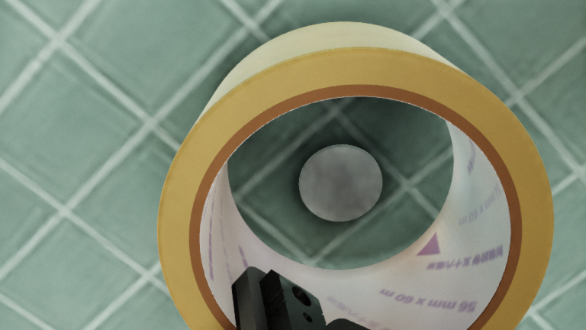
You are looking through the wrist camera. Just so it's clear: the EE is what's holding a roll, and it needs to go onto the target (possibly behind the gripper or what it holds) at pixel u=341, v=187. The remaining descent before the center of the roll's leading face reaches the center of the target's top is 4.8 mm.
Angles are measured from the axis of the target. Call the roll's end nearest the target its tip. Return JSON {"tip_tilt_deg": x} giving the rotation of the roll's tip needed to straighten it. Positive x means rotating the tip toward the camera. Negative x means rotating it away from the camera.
{"tip_tilt_deg": 4.6}

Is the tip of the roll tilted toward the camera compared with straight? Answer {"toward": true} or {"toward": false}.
{"toward": false}

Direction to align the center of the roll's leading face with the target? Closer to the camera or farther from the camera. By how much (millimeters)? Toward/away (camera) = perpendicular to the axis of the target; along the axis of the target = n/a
8.9 mm farther

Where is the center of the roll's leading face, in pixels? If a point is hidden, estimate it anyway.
(340, 169)

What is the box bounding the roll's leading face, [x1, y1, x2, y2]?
[195, 21, 485, 295]

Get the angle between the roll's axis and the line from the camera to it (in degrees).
20.5

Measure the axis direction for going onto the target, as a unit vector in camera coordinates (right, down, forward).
[-0.03, -0.40, 0.91]

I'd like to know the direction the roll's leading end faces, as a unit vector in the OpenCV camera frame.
[0.01, -0.34, 0.94]

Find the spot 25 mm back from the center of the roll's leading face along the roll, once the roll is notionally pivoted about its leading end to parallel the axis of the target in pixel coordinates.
(348, 205)

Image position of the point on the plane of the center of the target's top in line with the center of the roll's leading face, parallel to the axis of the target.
(338, 163)

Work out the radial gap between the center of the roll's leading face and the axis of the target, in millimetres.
8.9
